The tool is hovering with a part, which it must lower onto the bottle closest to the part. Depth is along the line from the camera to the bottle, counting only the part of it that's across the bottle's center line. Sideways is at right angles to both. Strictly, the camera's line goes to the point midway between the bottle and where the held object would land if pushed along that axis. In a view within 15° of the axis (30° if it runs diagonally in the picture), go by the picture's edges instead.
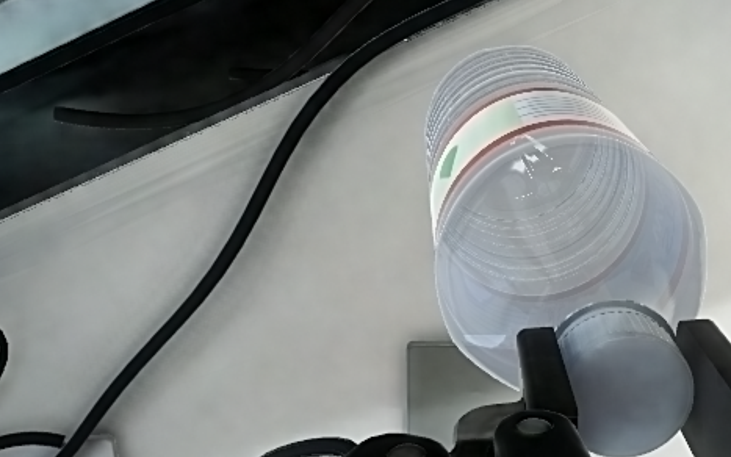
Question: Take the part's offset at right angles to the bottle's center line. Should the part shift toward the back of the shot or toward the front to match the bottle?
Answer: Toward the front
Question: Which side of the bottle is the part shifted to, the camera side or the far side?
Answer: The far side, 1.7 mm.
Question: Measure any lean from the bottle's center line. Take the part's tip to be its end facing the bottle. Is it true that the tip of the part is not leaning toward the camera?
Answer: Yes
